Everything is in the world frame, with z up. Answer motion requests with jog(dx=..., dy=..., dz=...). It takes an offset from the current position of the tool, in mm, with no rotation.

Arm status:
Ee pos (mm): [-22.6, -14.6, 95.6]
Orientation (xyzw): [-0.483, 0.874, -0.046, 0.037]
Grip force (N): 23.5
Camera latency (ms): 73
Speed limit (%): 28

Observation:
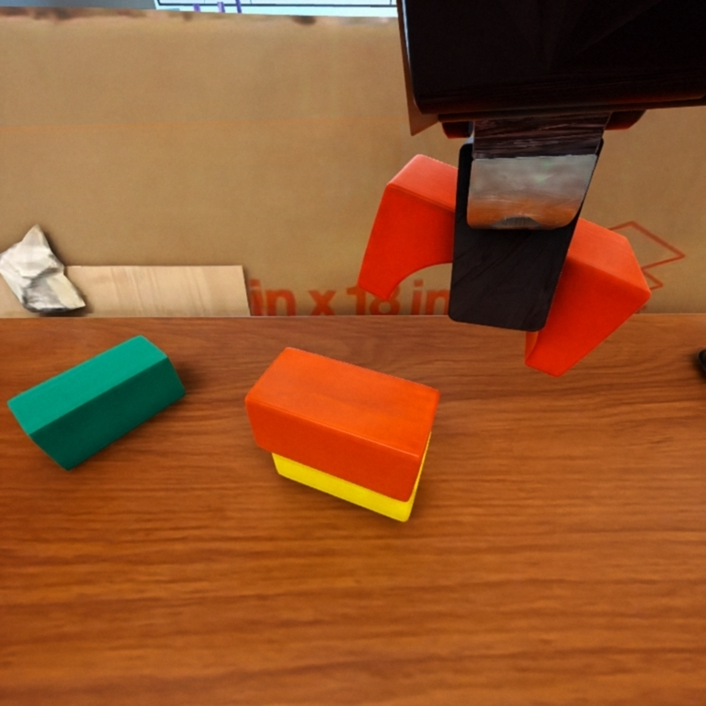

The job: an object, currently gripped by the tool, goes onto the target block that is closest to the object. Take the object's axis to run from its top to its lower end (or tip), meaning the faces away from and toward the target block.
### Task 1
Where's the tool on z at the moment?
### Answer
95.6 mm
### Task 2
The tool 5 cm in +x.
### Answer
jog(dx=50.0, dy=0.0, dz=0.0)
